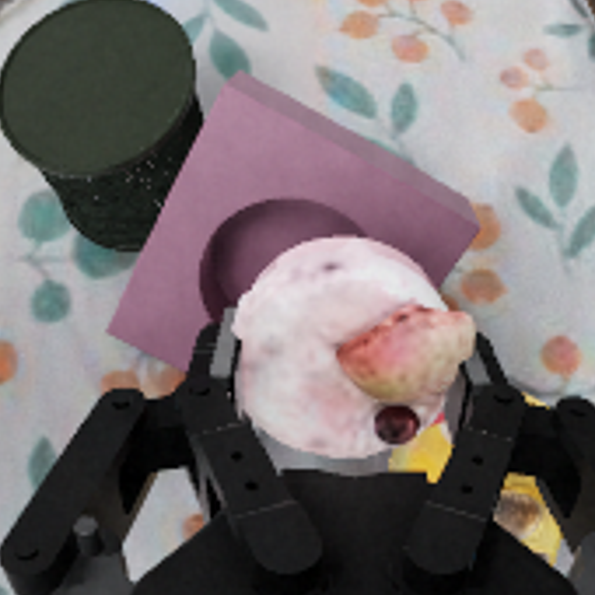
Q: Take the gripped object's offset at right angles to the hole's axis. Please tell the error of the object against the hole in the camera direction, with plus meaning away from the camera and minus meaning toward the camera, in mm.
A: -8 mm
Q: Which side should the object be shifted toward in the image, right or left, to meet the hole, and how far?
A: Left, 19 mm
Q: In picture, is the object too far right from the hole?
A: Yes
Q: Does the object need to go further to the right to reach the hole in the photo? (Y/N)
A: N
